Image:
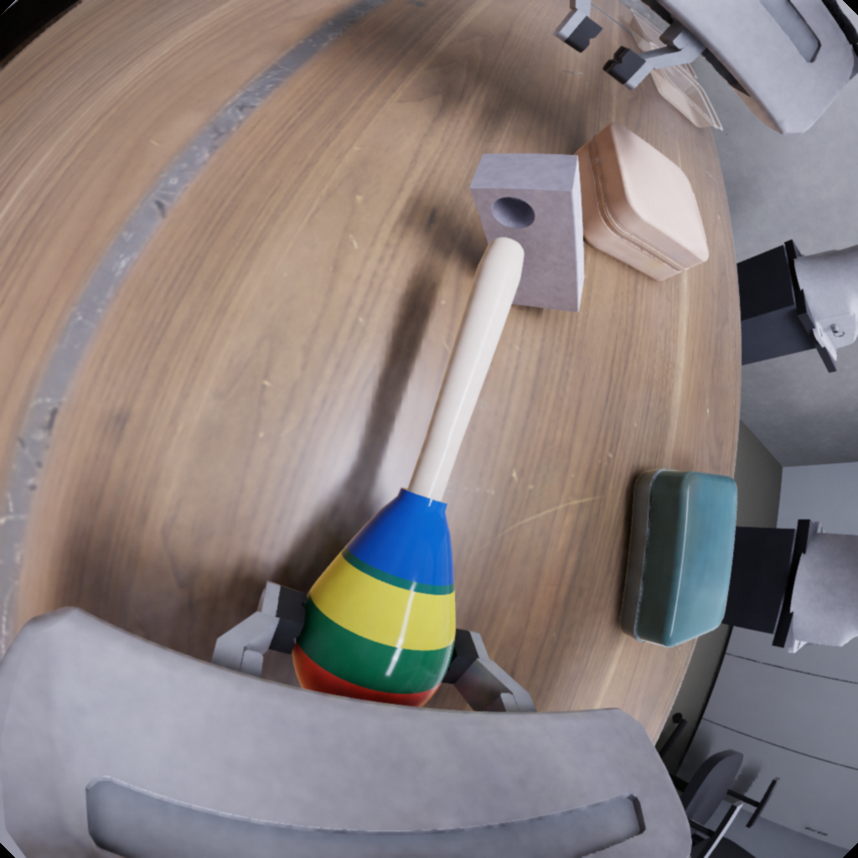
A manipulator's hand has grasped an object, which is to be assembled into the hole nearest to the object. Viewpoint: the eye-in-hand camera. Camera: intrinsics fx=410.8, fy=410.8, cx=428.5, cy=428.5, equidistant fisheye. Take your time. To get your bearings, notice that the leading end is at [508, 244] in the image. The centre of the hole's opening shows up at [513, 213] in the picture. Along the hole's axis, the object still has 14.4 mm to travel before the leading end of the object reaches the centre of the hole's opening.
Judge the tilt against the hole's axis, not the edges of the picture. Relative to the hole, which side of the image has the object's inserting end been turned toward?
Right
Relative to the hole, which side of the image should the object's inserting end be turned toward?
Left
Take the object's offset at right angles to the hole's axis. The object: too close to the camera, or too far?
Too far
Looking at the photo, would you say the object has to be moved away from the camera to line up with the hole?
No
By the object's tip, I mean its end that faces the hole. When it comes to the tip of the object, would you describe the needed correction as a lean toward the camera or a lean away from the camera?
Away
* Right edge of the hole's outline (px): [534, 219]
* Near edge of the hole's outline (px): [517, 198]
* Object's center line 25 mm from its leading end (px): [491, 296]
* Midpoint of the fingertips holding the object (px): [371, 620]
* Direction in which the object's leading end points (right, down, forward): [0.33, -0.94, 0.10]
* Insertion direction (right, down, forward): [0.30, -0.93, 0.22]
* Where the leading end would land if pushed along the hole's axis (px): [514, 220]
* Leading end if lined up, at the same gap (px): [506, 237]
